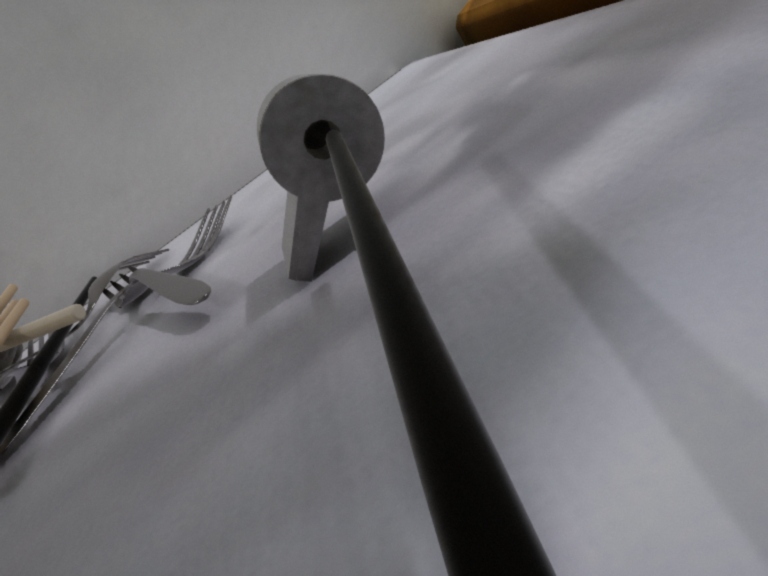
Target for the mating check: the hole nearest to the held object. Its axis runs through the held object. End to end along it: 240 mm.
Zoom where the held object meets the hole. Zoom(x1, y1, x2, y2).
zoom(280, 90, 380, 190)
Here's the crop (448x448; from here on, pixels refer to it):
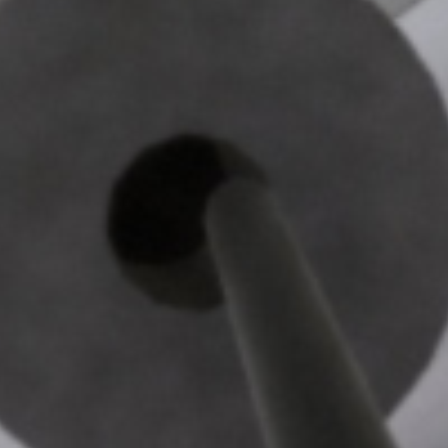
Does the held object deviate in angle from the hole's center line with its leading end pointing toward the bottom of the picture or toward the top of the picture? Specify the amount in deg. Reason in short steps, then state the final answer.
Leading end at (240, 213)
50 mm back along its center line: (327, 440)
If it were straight, that would be at (378, 309)
The difference has a component of 130.4 px toward the bottom of the picture
At about 22.33 px/mm, that's 130.4 / 22.33 = 5.8 mm
Its tail end leans asin(5.8 / 50) = 7° that way, so its leading end points toward the top of the picture
Answer: Up, 7°
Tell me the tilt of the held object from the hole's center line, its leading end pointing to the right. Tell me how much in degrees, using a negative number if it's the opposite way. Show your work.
Leading end at (240, 213)
50 mm back along its center line: (327, 440)
If it were straight, that would be at (378, 309)
The difference has a component of 51.2 px to the left
At about 21.97 px/mm, that's 51.2 / 21.97 = 2.3 mm
Its tail end leans asin(2.3 / 50) = 3° that way, so its leading end points to the right
Answer: 3
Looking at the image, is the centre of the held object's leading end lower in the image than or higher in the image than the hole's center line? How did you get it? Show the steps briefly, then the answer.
Leading end at (240, 213), hole at (193, 223)
Gap along the axis ≈ 9.8 mm
Pushed straight in, it lands at (221, 200)
Its miss has a component of 22.7 px toward the top of the picture
Scale that way ≈ 16.2 px/mm
Offset = 22.7 / 16.2 = 1.4 mm
Answer: Higher
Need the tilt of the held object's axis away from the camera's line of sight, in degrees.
12°
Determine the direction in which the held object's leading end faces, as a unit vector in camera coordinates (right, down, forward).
[-0.14, -0.40, 0.90]
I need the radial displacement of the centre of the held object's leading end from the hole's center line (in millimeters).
2.3 mm
